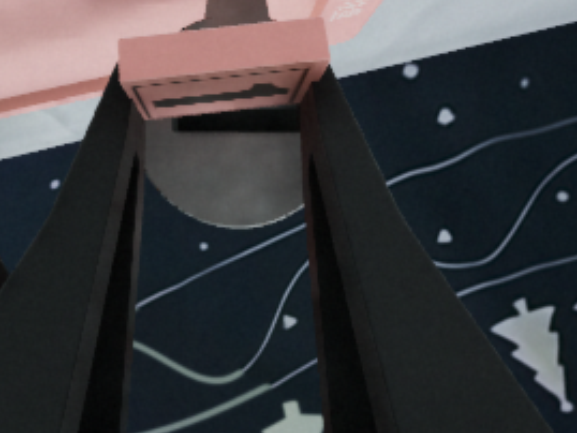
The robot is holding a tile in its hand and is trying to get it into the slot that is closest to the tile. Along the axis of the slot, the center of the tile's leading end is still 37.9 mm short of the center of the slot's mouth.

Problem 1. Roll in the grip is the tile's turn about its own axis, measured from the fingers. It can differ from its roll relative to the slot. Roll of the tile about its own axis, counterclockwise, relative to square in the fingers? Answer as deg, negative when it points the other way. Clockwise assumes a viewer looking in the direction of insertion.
6.1

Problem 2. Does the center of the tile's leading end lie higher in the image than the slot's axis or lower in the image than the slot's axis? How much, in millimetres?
0.3 mm lower

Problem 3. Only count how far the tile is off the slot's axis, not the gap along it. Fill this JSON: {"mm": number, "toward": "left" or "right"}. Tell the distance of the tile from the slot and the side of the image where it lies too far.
{"mm": 3.0, "toward": "left"}

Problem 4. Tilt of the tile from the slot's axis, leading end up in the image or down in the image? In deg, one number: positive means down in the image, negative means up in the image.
3.8

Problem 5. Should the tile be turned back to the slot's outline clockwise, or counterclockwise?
clockwise

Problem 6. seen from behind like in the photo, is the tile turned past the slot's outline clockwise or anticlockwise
anticlockwise

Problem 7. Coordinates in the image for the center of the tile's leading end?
[222, 93]

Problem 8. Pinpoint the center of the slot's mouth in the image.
[237, 115]

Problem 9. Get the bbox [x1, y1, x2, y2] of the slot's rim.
[172, 98, 304, 132]

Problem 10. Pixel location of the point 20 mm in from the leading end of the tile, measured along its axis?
[223, 66]

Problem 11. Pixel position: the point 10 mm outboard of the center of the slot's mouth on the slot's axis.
[238, 110]

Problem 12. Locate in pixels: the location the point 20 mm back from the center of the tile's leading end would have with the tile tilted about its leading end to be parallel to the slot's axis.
[221, 74]

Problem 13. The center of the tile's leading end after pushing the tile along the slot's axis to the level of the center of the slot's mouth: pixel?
[225, 116]
